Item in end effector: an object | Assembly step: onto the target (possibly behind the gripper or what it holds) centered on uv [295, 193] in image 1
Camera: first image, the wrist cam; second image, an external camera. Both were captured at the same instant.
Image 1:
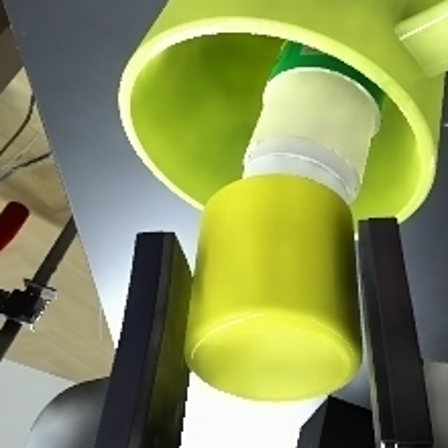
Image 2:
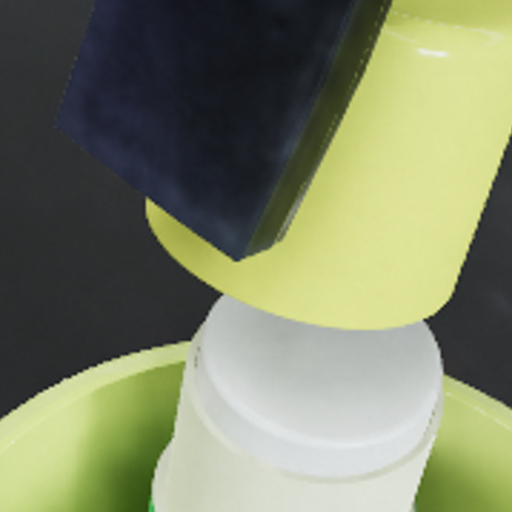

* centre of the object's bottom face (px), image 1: [277, 225]
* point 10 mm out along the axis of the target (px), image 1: [284, 230]
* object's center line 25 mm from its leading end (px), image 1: [274, 340]
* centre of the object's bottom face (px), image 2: [302, 238]
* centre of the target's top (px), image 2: [324, 348]
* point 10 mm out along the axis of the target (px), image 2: [342, 279]
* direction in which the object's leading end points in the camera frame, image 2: [-0.31, 0.79, 0.52]
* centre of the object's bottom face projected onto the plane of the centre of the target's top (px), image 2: [283, 323]
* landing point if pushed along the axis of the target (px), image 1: [292, 178]
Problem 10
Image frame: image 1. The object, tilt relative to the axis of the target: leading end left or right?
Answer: left
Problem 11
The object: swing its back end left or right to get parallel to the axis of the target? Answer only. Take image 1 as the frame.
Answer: left
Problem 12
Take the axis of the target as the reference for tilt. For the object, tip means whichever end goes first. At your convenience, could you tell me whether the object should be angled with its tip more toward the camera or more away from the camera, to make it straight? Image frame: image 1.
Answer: Toward
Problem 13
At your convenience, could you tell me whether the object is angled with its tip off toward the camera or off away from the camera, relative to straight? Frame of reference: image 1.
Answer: Away
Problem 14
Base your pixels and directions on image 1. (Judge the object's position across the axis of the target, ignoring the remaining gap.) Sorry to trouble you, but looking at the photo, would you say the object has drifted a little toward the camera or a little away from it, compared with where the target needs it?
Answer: toward
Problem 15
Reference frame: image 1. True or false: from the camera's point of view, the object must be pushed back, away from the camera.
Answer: True
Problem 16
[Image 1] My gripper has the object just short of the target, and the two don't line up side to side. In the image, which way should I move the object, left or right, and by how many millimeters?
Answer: Right, 1.7 mm
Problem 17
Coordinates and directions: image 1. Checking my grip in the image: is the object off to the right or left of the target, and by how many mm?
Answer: Left, 1.7 mm
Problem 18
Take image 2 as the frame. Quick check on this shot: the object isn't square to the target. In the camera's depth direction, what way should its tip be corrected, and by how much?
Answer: Away from the camera, 14°
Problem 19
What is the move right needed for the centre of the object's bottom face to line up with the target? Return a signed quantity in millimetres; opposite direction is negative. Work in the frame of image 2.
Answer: 4.6
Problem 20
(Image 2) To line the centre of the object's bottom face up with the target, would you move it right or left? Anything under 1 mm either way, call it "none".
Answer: right
